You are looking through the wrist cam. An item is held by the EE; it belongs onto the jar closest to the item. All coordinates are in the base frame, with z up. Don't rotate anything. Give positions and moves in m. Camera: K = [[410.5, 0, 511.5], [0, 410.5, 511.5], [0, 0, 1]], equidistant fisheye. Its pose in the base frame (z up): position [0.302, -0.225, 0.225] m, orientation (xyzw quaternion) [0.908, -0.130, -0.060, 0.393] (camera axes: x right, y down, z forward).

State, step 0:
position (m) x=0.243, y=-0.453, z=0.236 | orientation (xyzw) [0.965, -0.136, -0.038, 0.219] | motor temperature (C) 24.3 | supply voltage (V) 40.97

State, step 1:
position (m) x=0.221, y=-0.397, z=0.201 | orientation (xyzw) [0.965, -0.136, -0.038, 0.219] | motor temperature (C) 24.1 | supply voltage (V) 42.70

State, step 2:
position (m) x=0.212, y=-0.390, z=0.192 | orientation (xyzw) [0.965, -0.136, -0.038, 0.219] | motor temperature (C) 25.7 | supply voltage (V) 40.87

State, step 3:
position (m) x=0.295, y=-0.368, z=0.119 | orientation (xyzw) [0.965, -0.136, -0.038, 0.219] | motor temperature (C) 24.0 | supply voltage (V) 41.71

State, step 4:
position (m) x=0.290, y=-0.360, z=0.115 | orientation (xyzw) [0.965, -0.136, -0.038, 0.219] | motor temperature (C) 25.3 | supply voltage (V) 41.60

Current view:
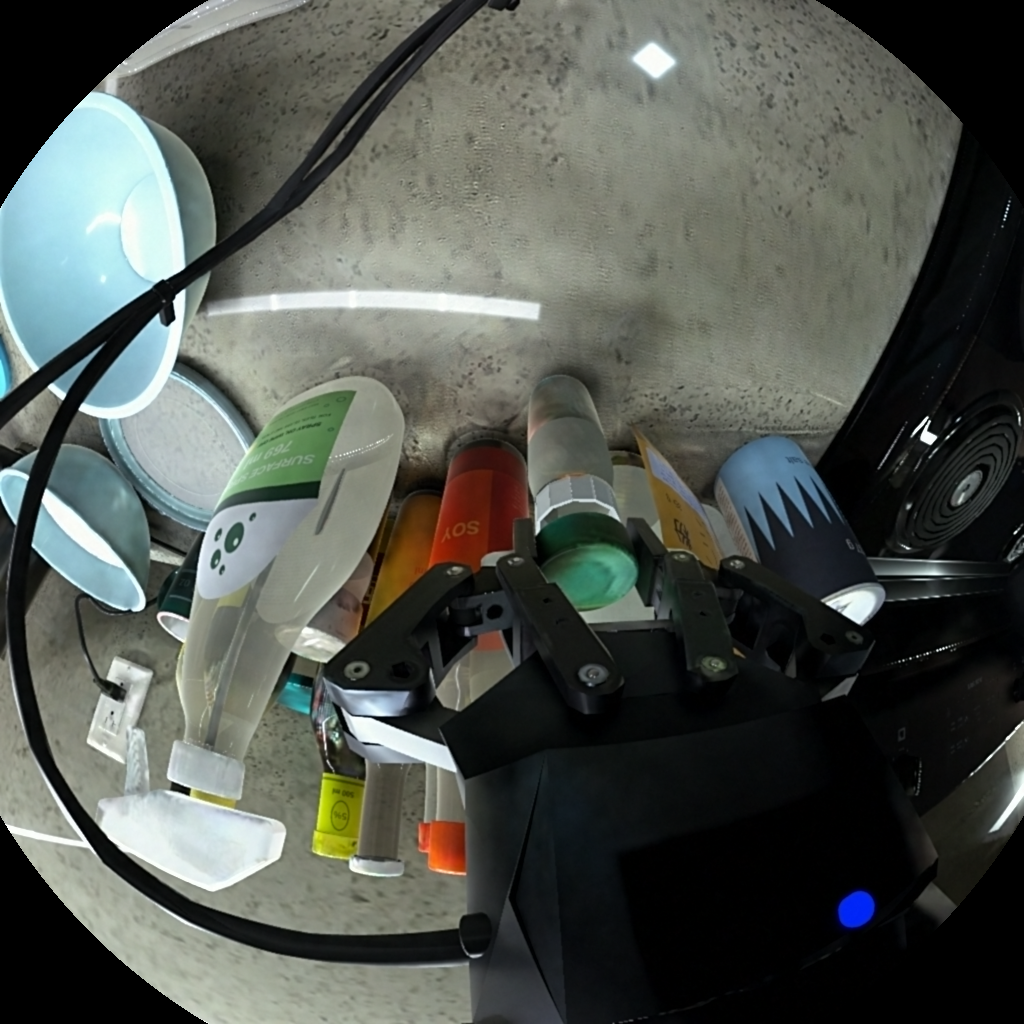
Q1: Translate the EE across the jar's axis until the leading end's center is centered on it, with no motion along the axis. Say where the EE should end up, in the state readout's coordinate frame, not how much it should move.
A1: x=0.290, y=-0.361, z=0.115

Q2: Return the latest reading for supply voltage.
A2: 41.60 V
